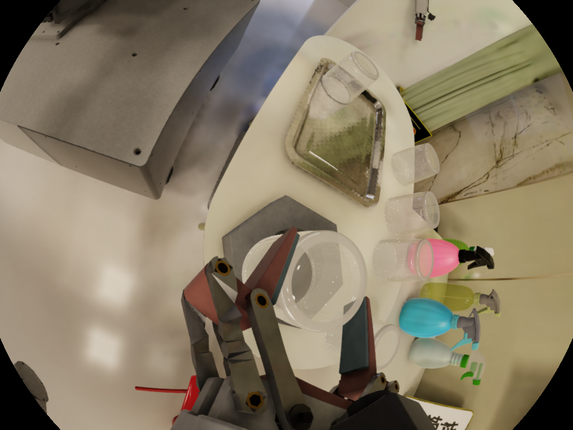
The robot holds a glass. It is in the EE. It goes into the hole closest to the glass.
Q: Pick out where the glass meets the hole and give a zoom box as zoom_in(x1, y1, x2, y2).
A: zoom_in(190, 170, 400, 380)
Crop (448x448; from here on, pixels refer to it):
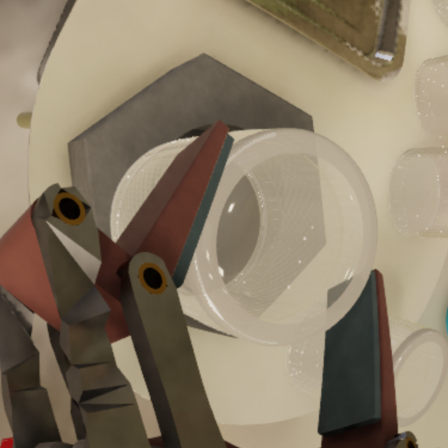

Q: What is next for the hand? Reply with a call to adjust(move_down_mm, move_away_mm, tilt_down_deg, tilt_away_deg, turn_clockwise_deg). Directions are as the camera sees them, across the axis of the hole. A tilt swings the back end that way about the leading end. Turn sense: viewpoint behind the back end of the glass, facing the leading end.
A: adjust(-13.1, 20.4, 1, 6, 0)

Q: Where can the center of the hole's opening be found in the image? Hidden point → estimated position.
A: (222, 201)

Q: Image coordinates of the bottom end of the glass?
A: (192, 222)

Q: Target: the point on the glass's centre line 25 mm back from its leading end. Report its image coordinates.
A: (212, 226)

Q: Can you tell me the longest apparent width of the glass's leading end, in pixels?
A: 164

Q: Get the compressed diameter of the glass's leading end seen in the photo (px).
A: 155

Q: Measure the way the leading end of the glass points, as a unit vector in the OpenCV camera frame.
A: [-0.37, 0.19, 0.91]

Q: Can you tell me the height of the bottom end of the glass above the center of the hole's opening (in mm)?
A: 10.6

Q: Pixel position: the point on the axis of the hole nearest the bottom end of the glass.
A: (232, 202)

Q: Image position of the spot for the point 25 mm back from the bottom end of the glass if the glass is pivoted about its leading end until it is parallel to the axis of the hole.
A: (216, 227)

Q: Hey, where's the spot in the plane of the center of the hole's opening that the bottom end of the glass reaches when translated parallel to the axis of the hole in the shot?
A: (183, 220)
